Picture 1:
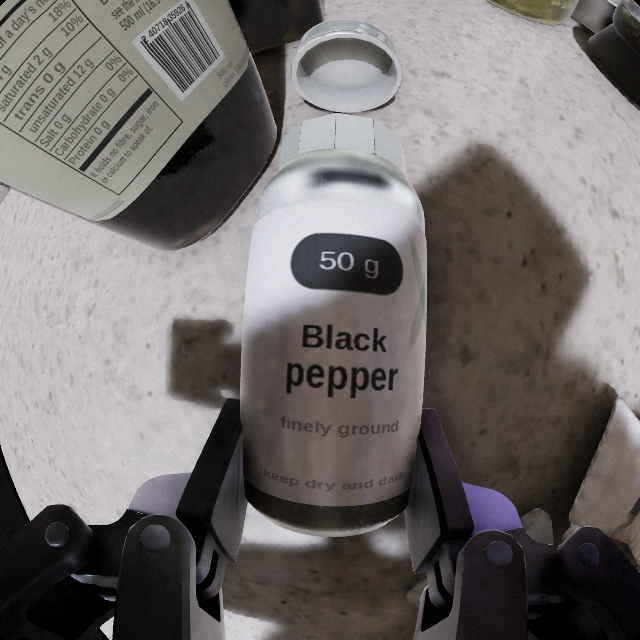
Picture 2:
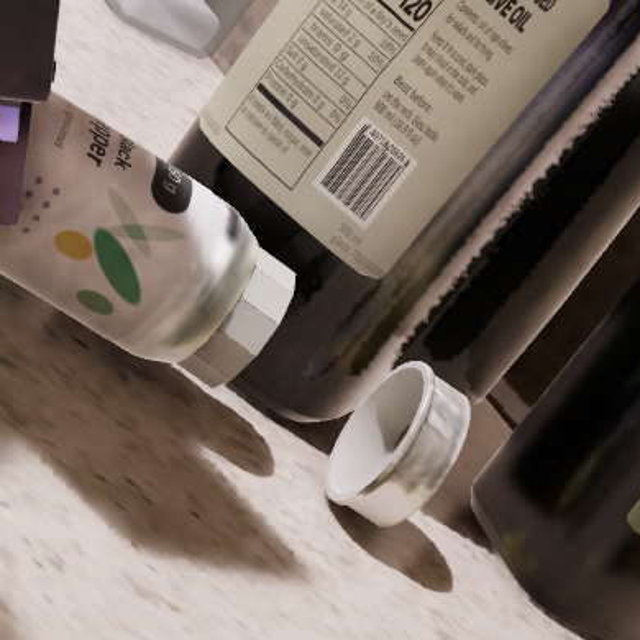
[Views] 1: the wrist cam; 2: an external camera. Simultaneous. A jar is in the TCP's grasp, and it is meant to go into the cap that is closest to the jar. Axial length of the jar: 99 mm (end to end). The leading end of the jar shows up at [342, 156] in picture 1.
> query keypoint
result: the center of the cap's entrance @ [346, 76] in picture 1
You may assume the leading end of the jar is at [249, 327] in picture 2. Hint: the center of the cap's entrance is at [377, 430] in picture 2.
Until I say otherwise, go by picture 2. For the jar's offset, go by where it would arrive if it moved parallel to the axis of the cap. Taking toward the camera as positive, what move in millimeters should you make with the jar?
1.1 mm
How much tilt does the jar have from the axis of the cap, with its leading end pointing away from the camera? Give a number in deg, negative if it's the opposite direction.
-1
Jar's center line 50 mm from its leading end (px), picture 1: [336, 322]
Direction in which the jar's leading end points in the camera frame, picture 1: [0.06, -0.99, 0.14]
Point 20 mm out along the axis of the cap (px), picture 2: [317, 388]
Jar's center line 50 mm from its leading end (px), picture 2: [93, 215]
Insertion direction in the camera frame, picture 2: [0.74, 0.54, 0.40]
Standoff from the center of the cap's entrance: 44.2 mm
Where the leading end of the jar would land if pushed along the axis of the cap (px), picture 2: [382, 421]
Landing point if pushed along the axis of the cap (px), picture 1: [341, 72]
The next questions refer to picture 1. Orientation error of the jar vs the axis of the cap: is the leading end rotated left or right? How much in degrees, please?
Right, 1°
